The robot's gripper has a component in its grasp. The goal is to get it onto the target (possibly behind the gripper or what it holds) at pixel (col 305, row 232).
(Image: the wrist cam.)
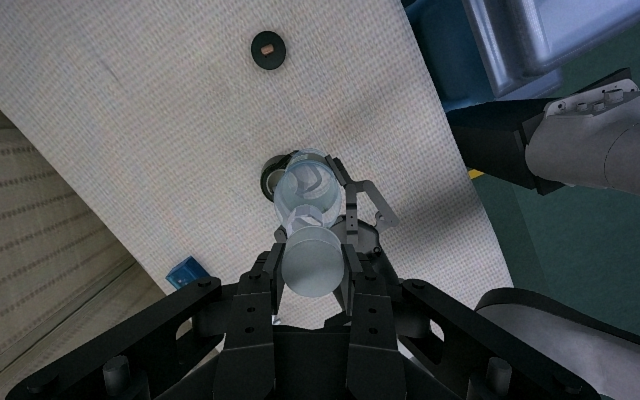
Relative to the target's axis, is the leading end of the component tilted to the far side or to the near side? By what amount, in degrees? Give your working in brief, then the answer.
Leading end at (313, 253)
20 mm back along its center line: (312, 268)
If it were straight, that would be at (312, 272)
The difference has a component of 4.4 px to the near side
At about 1.71 px/mm, that's 4.4 / 1.71 = 2.6 mm
Its tail end leans asin(2.6 / 20) = 7° that way, so its leading end points to the far side
Answer: 7° to the far side

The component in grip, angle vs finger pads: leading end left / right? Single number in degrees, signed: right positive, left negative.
0
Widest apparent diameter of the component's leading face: 59 px
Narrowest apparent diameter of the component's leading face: 55 px
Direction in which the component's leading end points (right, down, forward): [-0.02, -0.19, 0.98]
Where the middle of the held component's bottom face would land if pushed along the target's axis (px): (313, 232)
